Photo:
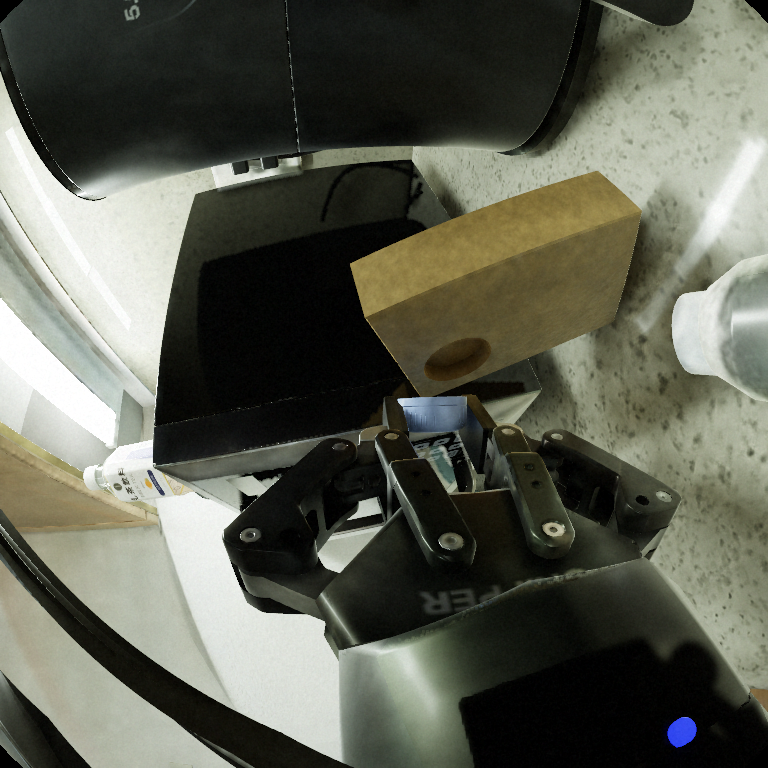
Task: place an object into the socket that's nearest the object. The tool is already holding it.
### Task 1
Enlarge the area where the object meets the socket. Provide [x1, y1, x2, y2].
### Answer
[270, 290, 480, 500]
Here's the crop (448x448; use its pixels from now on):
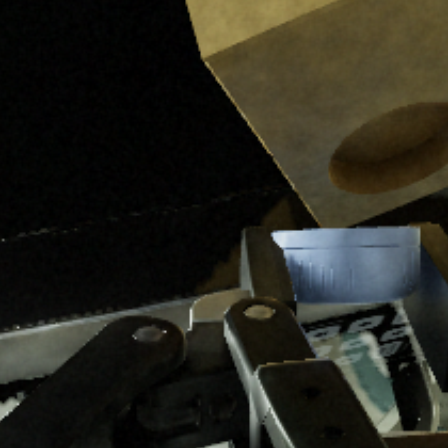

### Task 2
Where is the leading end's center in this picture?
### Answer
(345, 229)

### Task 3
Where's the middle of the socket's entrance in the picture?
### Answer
(400, 151)

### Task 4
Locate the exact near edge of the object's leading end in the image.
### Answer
(328, 228)

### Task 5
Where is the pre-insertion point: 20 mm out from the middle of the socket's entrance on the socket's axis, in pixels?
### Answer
(431, 227)

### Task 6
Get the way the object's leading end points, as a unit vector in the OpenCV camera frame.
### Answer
[-0.02, -1.00, 0.07]

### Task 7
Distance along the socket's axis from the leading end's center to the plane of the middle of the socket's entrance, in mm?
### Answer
14.5 mm

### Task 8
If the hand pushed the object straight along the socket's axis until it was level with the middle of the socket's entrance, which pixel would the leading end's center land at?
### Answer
(325, 174)

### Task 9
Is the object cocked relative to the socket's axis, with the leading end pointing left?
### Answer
No

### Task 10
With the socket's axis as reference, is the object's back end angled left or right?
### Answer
Left

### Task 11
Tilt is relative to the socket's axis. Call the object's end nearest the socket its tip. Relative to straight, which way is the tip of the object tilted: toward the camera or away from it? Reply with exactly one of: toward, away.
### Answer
toward

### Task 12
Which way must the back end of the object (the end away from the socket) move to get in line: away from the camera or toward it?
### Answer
Toward it
